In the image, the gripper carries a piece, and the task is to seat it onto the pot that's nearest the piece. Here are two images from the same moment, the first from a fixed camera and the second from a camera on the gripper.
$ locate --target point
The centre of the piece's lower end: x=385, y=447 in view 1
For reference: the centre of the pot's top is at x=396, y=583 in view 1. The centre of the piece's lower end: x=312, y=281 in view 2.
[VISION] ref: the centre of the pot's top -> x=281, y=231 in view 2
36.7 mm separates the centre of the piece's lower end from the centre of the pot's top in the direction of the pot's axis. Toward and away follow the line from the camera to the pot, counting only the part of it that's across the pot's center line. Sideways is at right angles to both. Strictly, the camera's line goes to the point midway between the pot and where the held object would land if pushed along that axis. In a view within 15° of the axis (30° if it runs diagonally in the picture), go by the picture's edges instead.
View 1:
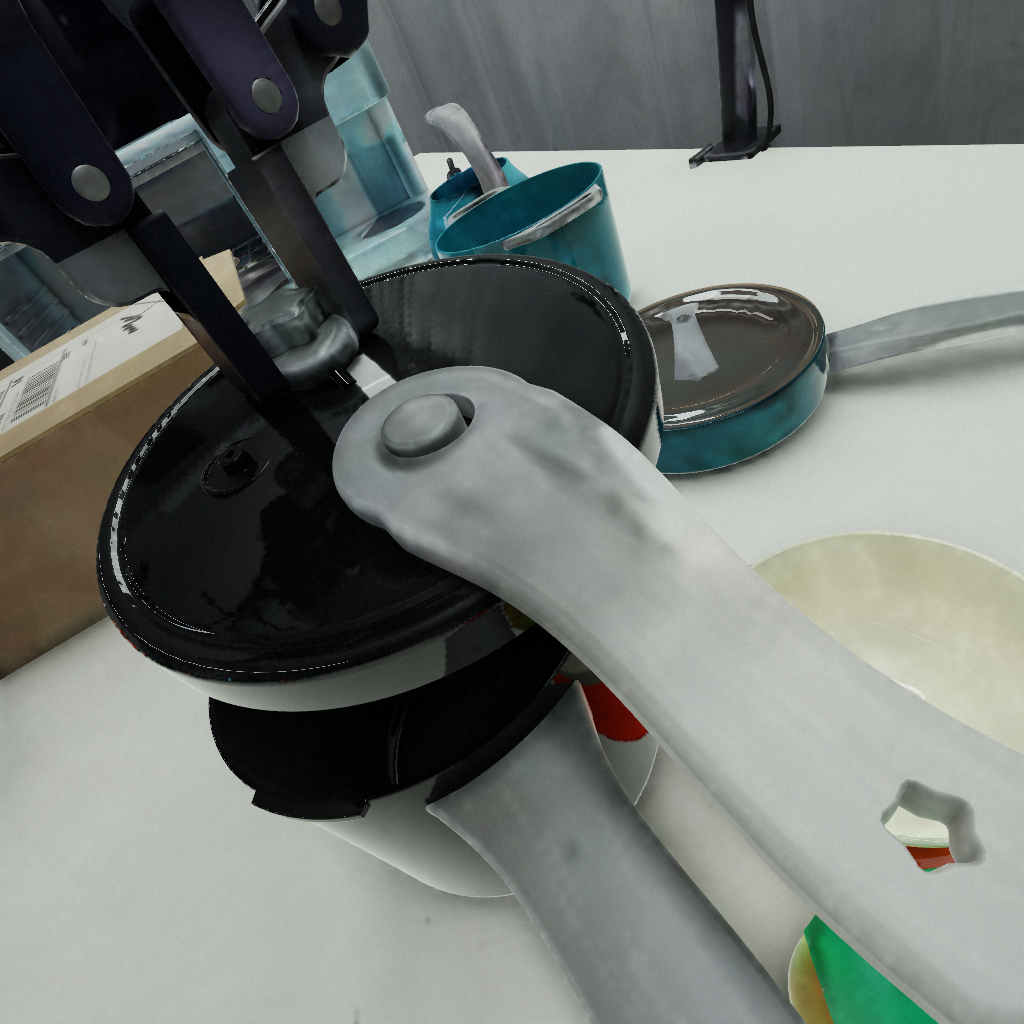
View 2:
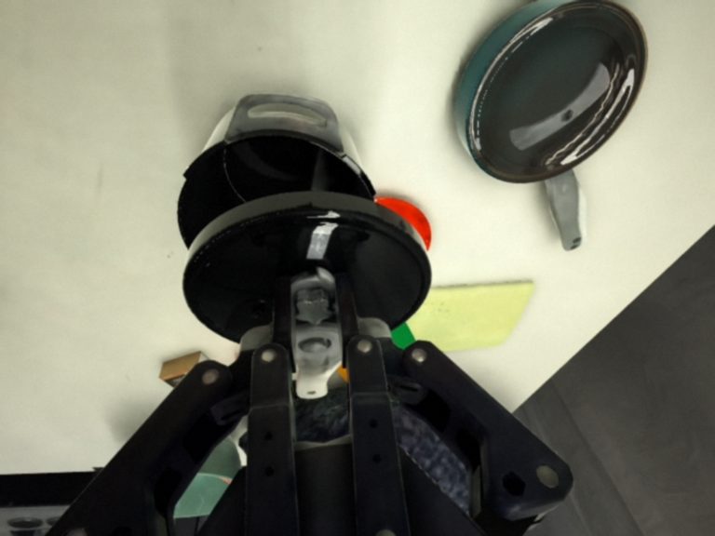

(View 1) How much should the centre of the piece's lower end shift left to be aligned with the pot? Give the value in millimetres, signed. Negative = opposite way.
17.2

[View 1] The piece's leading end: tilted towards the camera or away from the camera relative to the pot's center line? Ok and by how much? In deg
Away, 9.0 degrees

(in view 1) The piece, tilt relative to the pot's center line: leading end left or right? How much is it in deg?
Left, 1.3 degrees
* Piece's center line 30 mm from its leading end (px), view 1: x=318, y=336
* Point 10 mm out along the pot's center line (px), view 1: x=376, y=558
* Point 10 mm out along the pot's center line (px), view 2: x=281, y=241
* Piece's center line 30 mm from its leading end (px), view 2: x=314, y=332
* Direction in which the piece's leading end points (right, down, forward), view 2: [-0.11, -0.78, 0.62]
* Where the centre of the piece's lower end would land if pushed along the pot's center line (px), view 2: x=310, y=239
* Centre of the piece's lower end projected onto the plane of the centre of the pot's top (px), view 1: x=455, y=552
